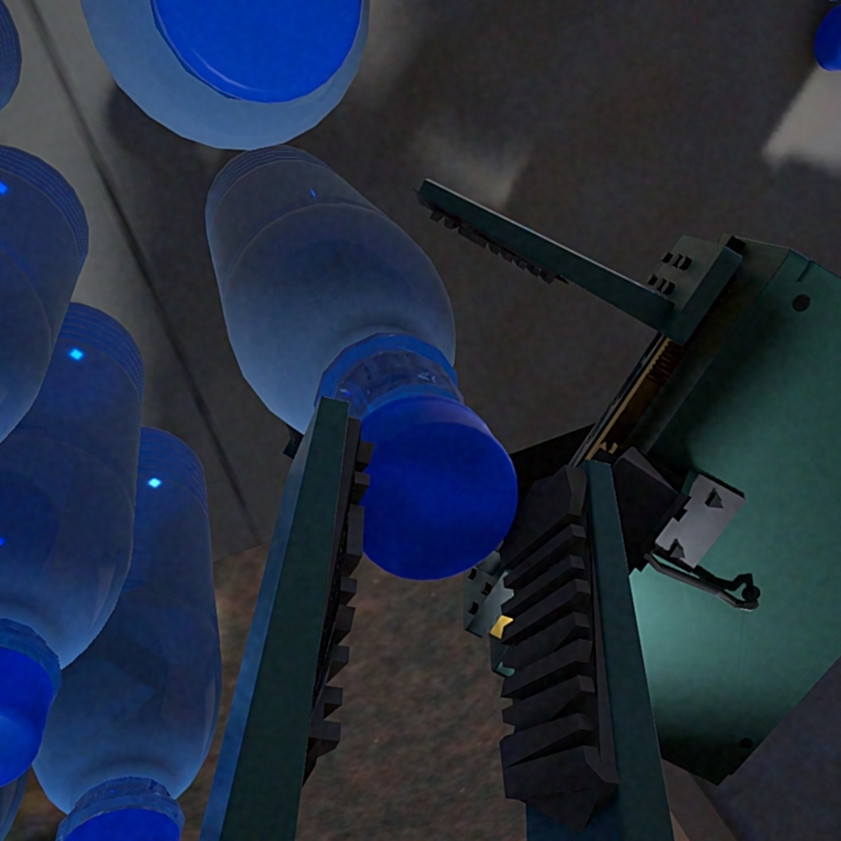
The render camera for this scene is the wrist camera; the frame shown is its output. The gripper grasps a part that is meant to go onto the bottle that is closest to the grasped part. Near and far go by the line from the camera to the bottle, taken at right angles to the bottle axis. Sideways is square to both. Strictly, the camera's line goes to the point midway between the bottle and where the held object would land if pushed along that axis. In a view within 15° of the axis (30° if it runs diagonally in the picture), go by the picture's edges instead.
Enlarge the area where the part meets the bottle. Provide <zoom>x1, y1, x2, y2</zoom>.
<zoom>220, 280, 550, 610</zoom>
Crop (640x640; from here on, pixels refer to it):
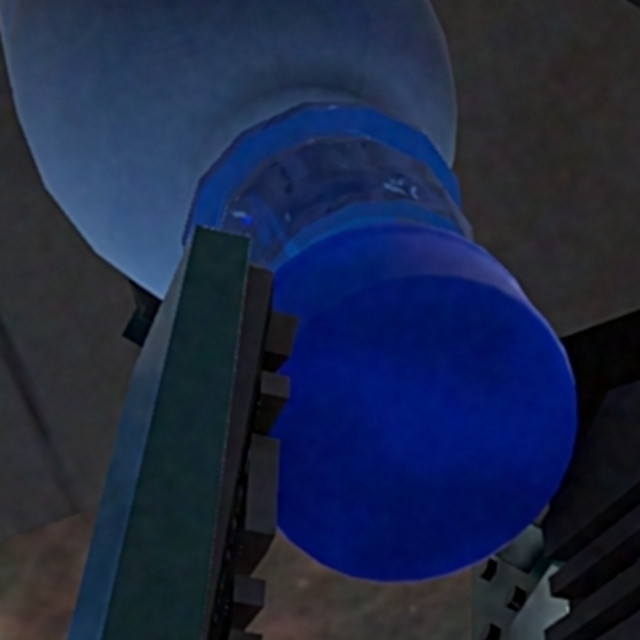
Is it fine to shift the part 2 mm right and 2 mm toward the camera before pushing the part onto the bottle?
No. That move goes the wrong way. Tilt the part's back end 8° away from the camera, pivoting on its leading end. Move the part 2 mm right and 2 mm away from the camera. Then slide it straight on.
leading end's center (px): (383, 373)
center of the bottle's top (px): (370, 310)
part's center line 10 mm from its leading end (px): (411, 423)
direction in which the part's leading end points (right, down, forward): [-0.24, -0.35, 0.91]
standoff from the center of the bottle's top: 13 mm
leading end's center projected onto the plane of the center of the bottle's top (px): (344, 304)
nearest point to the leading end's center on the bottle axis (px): (411, 378)
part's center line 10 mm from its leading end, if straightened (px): (418, 434)
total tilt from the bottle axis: 8°
